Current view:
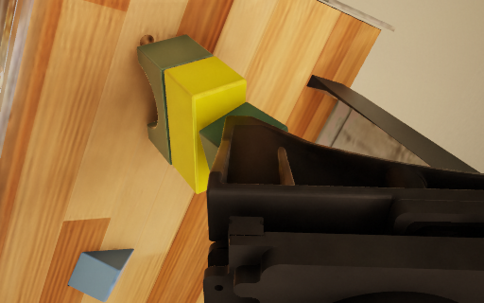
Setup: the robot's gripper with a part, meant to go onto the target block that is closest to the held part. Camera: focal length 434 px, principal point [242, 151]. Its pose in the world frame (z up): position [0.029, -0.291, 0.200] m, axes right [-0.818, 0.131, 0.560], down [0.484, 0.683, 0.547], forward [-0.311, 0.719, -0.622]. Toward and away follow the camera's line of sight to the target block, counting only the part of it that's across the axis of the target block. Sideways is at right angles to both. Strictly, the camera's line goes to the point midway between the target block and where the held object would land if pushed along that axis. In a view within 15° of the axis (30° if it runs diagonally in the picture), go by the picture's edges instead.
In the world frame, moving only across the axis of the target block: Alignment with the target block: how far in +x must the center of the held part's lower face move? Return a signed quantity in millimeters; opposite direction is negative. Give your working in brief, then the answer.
Move down in the image ≈ 3.4 mm, along [0.92, 0.39, 0.00]
Move away from the camera ≈ 0.3 mm, along [-0.39, 0.92, 0.00]
x: 3.4 × 0.92 + 0.3 × -0.39 = 3.0 mm
Final answer: 3.0

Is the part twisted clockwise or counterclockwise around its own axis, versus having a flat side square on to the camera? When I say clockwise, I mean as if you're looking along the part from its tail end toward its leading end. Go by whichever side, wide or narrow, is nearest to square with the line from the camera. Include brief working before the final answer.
Across its leading end, its midline runs from [203, 153] to [250, 123]
Square to the camera, that would run from [210, 162] to [245, 114]
So it's rolled about 30° clockwise
Final answer: Clockwise

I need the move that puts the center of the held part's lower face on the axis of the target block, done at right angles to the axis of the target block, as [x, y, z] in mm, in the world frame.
[3.0, 1.6, 0.0]

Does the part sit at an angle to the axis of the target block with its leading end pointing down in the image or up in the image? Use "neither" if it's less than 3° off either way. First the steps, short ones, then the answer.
Leading end at [227, 138]
10 mm back along its center line: [240, 147]
If it were straight, that would be at [239, 149]
The difference has a component of 2.3 px up in the image
At about 2.13 px/mm, that's 2.3 / 2.13 = 1.1 mm
Its tail end leans asin(1.1 / 10) = 6° that way, so its leading end points down in the image
Final answer: Down

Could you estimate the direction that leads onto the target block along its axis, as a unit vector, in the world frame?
[0.00, 0.00, -1.00]

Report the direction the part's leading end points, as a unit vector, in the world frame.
[0.09, 0.06, -0.99]

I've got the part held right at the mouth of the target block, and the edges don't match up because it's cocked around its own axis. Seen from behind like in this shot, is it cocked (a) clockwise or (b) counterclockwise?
b

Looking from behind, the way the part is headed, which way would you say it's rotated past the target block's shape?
Counterclockwise.

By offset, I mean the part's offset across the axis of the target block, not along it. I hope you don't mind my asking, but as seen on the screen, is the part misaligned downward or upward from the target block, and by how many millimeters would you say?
Upward, 3.4 mm

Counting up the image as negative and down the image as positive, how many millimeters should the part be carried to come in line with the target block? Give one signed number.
+3.4 mm
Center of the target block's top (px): [220, 141]
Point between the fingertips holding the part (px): [240, 144]
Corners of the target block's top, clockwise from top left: [192, 97], [248, 79], [242, 175], [196, 195]
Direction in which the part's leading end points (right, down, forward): [-0.63, -0.46, 0.63]
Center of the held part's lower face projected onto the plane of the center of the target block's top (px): [225, 136]
